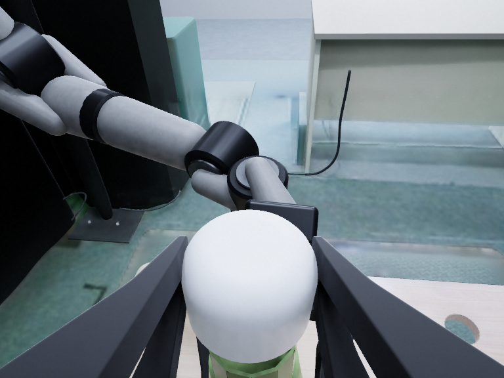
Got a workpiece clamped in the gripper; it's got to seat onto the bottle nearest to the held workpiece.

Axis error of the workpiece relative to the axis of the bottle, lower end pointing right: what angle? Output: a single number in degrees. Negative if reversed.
-3.0
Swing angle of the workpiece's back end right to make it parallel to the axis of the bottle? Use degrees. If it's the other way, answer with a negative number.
-3.0
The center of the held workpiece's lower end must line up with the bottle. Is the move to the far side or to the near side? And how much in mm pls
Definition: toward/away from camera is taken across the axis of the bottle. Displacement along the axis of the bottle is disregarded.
2.3 mm to the far side
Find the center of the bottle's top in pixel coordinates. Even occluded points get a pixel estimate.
x=251, y=328
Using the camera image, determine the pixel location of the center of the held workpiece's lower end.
x=249, y=300
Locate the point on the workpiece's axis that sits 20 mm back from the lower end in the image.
x=250, y=266
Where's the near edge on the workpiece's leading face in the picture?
x=253, y=363
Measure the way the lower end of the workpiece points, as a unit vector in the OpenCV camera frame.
[-0.02, 0.75, 0.66]
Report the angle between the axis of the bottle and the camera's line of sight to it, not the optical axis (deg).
27.9
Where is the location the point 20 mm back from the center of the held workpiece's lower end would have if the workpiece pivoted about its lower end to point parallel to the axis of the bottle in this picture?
x=246, y=265
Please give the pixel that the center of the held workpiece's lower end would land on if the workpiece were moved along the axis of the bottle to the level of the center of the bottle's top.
x=251, y=334
